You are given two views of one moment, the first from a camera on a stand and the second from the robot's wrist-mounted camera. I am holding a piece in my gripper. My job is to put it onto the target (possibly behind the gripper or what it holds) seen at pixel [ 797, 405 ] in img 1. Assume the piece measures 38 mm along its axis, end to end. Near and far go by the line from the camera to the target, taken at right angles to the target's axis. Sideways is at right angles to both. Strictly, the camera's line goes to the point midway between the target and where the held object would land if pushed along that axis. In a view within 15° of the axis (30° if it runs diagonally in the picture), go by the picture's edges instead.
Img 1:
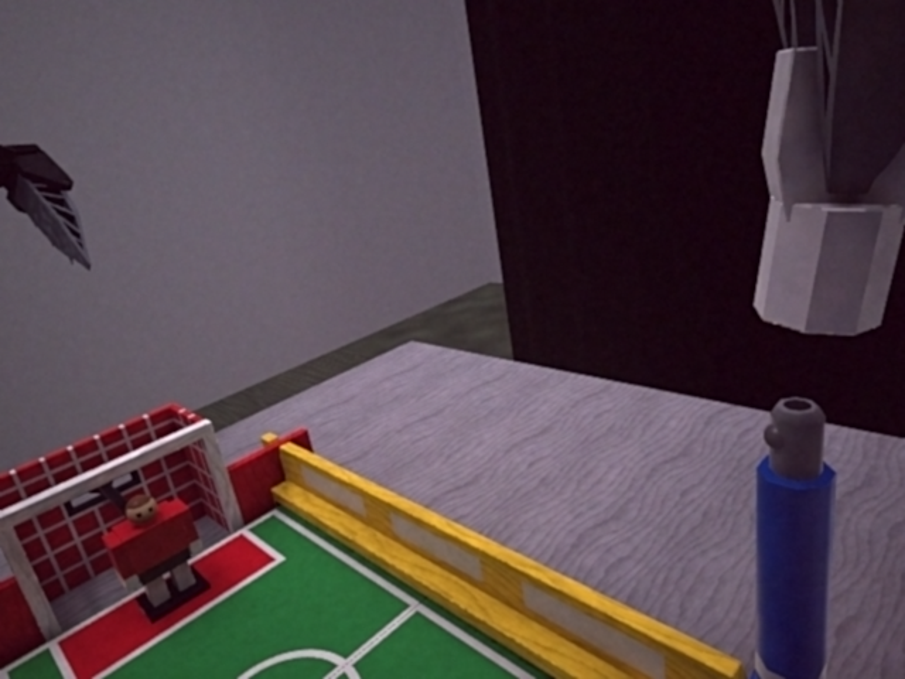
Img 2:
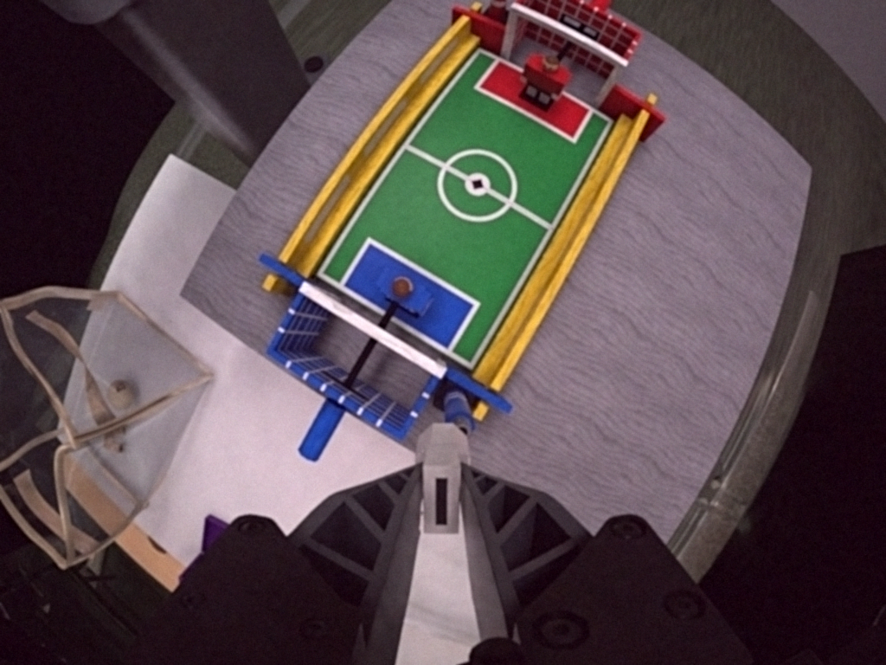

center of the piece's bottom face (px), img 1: x=813, y=316
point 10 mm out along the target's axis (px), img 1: x=798, y=352
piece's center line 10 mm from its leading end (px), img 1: x=826, y=253
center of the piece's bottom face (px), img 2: x=442, y=445
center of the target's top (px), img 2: x=461, y=432
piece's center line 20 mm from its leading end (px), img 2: x=442, y=471
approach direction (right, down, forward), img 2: [0.00, 0.03, 1.00]
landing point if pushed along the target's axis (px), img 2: x=442, y=432
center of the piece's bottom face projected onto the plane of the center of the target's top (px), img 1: x=809, y=425
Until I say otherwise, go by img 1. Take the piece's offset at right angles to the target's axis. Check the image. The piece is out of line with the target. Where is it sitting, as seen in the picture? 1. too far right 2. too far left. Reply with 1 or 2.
1
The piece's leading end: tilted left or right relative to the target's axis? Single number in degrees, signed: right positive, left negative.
-8
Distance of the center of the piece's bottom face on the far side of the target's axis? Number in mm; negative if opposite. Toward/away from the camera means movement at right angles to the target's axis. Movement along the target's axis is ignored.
-7.1
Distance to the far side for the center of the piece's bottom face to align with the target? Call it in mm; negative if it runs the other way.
+7.1
